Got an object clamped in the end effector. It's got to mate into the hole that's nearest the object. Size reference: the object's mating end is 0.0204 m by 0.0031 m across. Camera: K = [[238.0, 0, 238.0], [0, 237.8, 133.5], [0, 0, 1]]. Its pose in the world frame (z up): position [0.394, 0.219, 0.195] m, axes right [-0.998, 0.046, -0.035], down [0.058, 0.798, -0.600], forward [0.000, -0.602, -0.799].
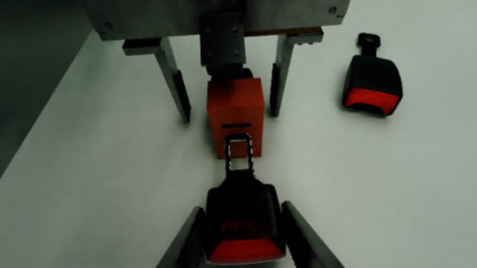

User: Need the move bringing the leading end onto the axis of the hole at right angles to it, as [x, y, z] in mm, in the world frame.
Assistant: [0.6, 0.0, 1.6]
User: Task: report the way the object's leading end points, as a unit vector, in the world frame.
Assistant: [0.01, -0.98, 0.22]
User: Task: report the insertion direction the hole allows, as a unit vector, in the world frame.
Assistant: [0.00, -1.00, 0.00]
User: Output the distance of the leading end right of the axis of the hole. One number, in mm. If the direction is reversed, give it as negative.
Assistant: 0.6
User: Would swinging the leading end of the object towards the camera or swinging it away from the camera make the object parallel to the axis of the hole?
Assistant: away
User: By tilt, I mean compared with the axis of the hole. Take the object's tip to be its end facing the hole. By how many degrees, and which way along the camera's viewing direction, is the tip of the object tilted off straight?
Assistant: 13° toward the camera
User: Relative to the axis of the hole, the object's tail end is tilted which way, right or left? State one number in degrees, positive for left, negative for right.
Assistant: -1
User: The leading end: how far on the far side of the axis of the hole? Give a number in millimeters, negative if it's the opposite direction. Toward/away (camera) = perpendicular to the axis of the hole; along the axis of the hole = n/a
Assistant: 1.6
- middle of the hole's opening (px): (236, 125)
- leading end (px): (237, 134)
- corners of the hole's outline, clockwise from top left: (222, 124), (249, 123), (249, 126), (222, 128)
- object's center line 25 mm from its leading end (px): (239, 165)
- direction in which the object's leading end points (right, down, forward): [-0.06, -0.91, 0.41]
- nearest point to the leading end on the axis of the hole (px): (236, 133)
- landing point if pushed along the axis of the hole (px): (237, 126)
